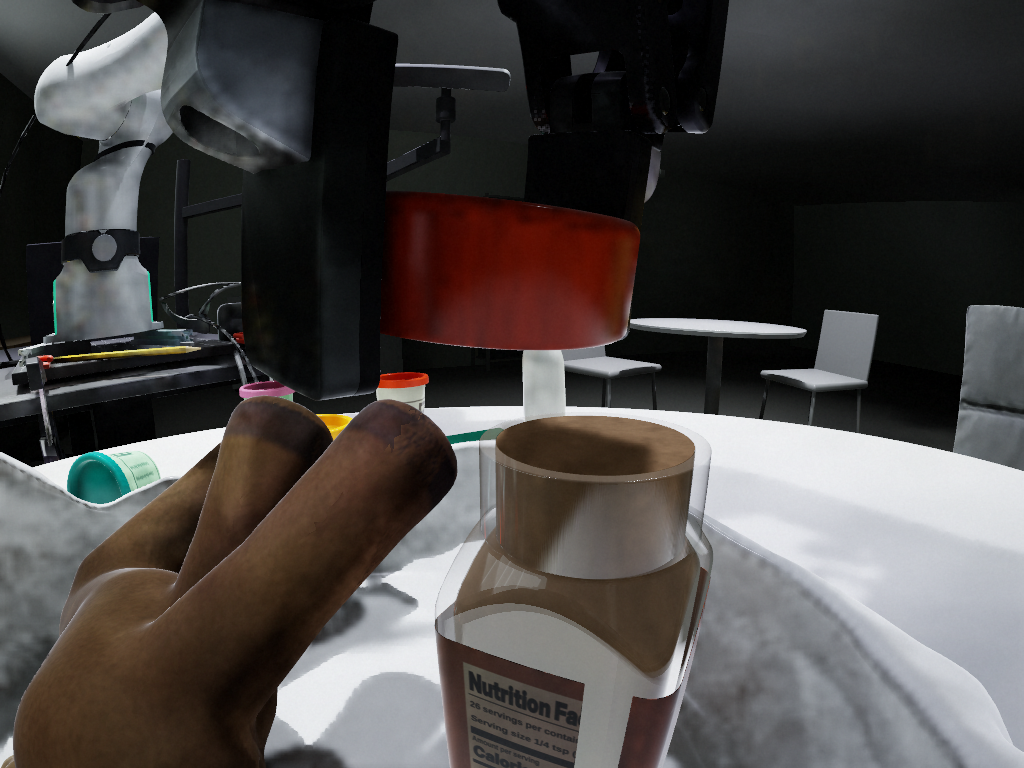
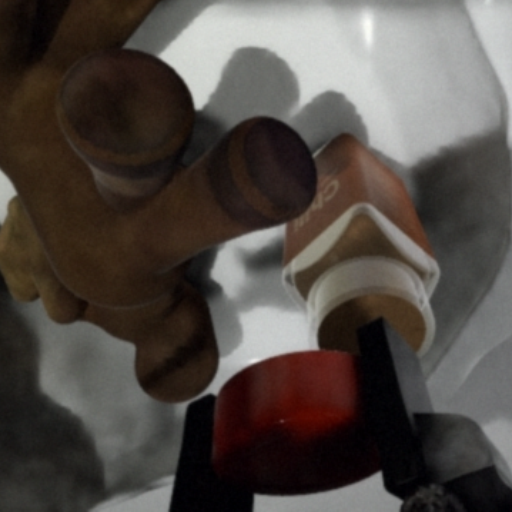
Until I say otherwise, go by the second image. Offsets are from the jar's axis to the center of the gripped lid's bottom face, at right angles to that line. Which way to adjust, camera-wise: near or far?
Far.
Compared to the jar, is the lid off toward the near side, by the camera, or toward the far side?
Toward the near side, 1.8 mm.
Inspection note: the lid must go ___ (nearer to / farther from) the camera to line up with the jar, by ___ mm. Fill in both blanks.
Farther from, 1.8 mm
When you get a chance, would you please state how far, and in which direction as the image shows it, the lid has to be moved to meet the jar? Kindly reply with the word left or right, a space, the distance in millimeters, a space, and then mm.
right 19.7 mm
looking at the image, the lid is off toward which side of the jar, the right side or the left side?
the left side
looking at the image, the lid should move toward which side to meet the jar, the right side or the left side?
the right side
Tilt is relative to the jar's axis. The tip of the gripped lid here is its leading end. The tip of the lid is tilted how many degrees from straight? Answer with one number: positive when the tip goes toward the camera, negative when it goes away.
+9.9°
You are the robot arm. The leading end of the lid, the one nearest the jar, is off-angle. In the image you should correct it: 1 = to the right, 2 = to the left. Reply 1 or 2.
1
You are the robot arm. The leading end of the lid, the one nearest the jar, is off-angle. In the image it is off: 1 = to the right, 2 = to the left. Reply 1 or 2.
2
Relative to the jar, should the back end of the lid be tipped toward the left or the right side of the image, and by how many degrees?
Toward the left side, 3.7 degrees
